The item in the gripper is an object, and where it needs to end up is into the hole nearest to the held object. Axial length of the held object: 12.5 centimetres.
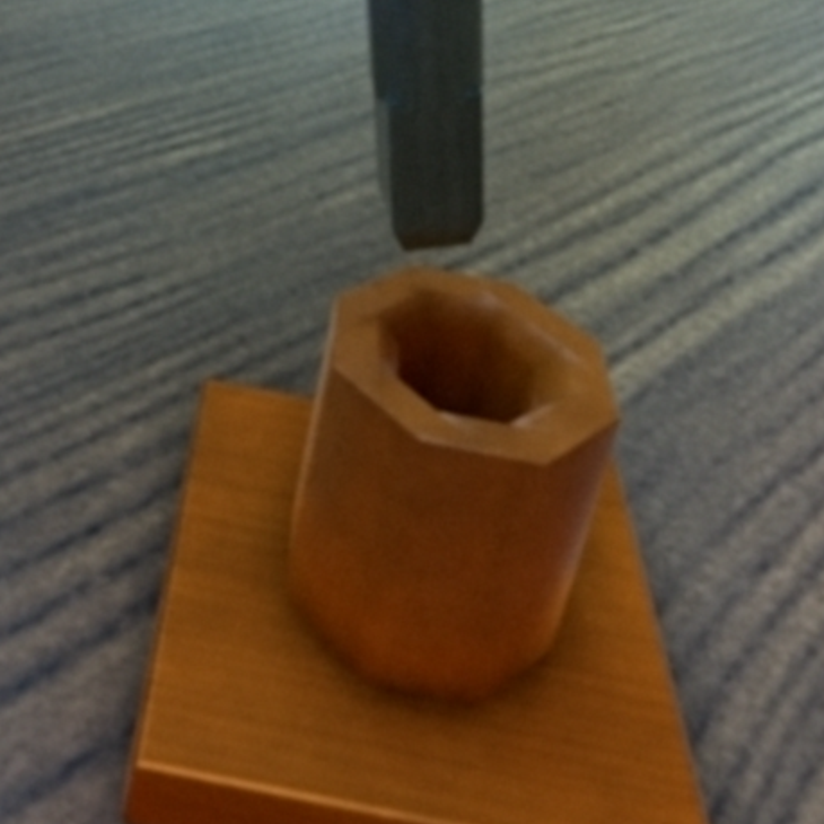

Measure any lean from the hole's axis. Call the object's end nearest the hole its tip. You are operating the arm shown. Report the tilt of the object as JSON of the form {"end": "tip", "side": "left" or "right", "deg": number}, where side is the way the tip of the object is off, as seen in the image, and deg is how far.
{"end": "tip", "side": "right", "deg": 11}
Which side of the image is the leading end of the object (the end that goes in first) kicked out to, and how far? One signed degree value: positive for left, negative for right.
-11°
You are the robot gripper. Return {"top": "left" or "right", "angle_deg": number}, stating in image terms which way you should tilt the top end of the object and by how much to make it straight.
{"top": "right", "angle_deg": 11}
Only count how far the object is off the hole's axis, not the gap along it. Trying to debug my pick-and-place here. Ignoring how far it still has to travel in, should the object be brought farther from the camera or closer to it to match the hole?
Farther
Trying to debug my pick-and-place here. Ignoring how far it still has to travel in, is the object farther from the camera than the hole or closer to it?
Closer
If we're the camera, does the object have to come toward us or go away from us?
away from us
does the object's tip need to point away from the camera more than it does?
no
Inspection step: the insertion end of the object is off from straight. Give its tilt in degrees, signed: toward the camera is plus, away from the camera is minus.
-8°
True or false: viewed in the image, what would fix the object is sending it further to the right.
True
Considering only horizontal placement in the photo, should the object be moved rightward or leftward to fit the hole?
It should be moved rightward.
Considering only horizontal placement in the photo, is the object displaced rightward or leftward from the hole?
It's displaced leftward.
